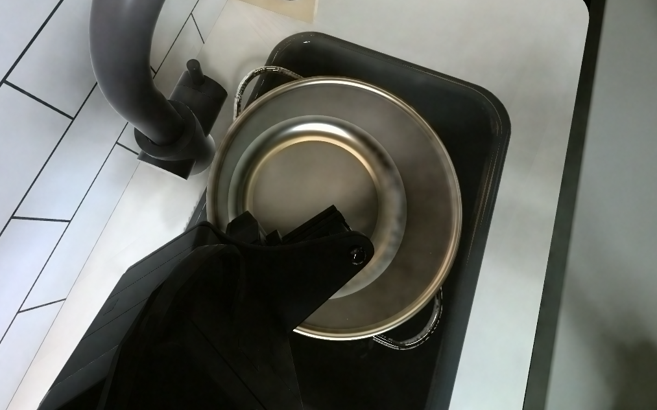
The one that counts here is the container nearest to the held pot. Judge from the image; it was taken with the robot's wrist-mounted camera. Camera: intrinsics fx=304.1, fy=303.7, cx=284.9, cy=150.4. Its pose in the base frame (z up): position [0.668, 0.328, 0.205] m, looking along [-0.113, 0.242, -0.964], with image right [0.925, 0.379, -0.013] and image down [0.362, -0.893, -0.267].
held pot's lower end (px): [316, 202]
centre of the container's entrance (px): [343, 207]
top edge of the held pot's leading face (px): [315, 129]
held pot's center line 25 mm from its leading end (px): [326, 199]
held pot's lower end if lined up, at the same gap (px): [345, 206]
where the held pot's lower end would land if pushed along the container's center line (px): [315, 203]

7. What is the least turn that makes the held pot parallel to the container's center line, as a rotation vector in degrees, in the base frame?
[0, -8, 0]

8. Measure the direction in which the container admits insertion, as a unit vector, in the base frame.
[0.00, 0.00, -1.00]

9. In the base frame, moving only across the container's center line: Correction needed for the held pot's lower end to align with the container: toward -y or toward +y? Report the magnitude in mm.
4 mm +y

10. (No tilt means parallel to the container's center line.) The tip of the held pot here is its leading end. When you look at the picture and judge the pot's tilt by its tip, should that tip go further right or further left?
The tip should go further right.

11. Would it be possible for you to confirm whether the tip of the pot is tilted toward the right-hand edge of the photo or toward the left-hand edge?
It is tilted toward the left-hand edge.

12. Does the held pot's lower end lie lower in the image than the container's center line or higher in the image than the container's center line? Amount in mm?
3 mm higher

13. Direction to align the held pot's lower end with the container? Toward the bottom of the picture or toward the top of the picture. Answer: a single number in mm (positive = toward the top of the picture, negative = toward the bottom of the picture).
-3

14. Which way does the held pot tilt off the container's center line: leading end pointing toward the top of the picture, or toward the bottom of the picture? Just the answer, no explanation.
up

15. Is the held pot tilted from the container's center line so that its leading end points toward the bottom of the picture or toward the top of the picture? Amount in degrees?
2° up

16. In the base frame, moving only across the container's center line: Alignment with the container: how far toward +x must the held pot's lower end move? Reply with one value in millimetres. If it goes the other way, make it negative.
18
